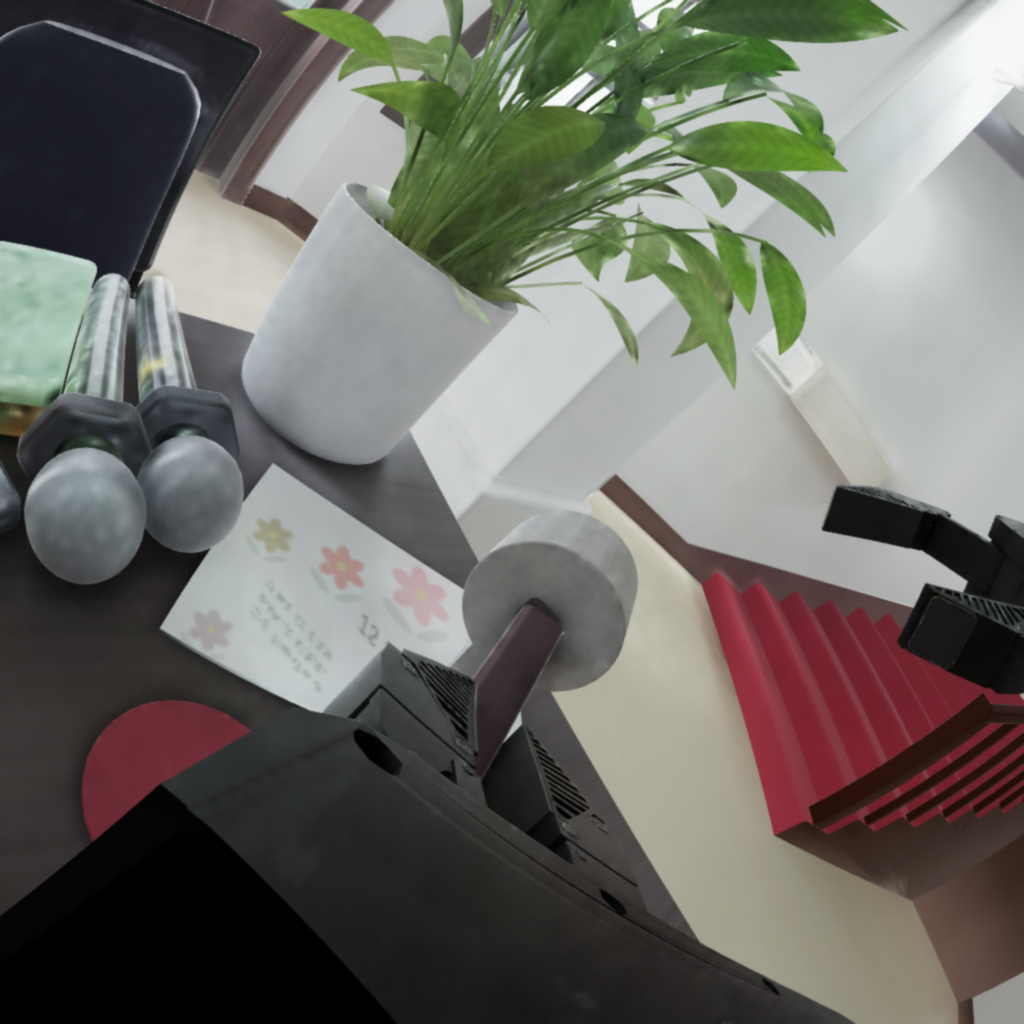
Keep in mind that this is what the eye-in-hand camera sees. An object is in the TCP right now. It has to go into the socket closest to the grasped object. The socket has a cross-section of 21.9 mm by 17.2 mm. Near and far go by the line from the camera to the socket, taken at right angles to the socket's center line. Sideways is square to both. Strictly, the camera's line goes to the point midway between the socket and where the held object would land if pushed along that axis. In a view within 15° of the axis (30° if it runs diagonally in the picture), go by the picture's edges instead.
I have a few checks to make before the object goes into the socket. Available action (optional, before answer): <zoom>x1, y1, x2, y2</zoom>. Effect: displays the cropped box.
<zoom>440, 560, 630, 750</zoom>
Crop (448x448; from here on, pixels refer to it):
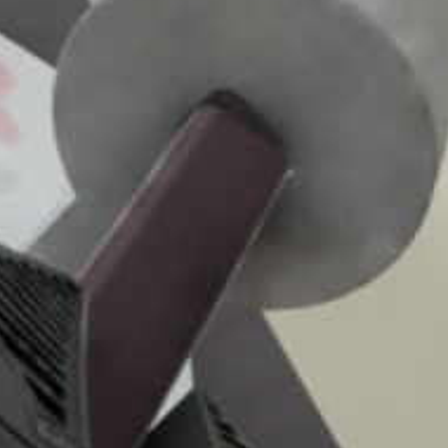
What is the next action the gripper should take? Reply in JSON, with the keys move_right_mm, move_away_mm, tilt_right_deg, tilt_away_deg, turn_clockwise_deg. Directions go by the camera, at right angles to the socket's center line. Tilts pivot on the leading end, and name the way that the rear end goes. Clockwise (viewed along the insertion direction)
{"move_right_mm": -0.2, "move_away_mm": 0.8, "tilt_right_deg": 0, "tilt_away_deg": -5, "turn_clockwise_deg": 11}
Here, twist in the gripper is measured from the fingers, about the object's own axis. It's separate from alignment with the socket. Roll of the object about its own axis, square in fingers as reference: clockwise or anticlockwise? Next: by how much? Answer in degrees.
Anticlockwise, 9°
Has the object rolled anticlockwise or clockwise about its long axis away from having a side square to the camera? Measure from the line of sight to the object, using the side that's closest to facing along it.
Clockwise
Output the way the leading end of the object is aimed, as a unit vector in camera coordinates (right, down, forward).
[0.36, -0.34, 0.87]
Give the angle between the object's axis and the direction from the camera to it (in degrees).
38°
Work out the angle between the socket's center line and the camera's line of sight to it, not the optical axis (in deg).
33°
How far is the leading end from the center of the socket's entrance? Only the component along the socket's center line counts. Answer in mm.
6 mm
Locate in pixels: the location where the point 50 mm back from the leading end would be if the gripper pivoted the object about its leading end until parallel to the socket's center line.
(134, 308)
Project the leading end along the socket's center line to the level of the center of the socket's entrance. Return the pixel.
(238, 144)
